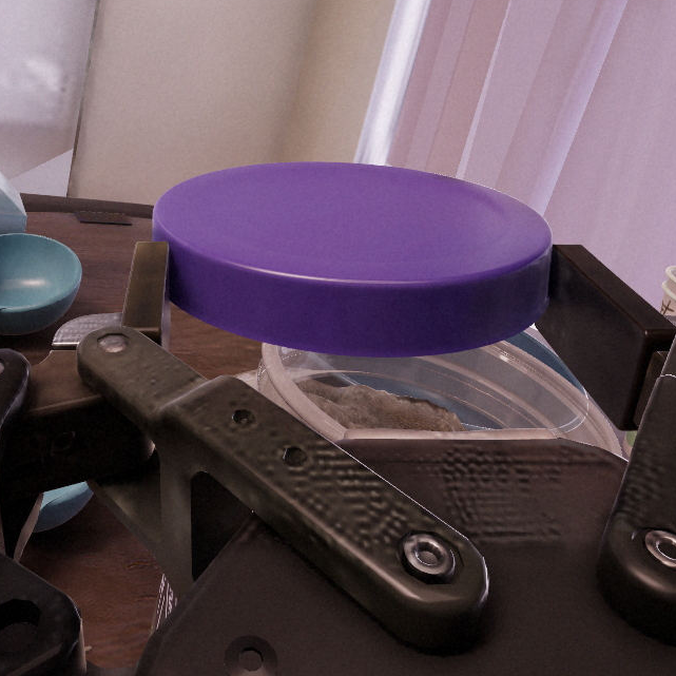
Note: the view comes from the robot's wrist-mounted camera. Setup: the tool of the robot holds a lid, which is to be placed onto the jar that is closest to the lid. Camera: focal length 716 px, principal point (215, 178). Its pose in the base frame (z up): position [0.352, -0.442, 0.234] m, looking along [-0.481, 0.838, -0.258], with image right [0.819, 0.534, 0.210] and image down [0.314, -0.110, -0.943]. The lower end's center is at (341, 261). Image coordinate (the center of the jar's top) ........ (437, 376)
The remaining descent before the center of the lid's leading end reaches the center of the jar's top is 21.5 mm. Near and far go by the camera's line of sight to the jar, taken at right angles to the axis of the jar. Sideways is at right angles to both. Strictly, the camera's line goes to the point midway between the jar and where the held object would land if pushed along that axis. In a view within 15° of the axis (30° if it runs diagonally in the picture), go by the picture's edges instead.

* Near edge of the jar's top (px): (426, 474)
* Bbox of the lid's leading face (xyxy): [150, 205, 549, 356]
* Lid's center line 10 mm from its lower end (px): (343, 223)
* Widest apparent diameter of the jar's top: 377 px
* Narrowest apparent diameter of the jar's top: 154 px
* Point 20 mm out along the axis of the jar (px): (461, 304)
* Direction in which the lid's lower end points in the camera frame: [-0.01, 0.97, 0.26]
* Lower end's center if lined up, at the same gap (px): (463, 298)
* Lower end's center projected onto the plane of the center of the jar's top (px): (319, 338)
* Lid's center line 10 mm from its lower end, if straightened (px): (351, 224)
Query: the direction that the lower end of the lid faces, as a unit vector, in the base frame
[0.17, 0.11, -0.98]
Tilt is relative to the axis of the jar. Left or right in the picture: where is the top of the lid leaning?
Left
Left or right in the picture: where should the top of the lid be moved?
Right
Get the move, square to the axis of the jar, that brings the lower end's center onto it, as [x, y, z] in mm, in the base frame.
[28.7, 8.8, 0.0]
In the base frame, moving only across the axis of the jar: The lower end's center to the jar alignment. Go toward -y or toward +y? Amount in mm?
9 mm +y
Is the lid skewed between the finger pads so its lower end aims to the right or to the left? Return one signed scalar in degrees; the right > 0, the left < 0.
0
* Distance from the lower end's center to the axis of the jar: 30 mm
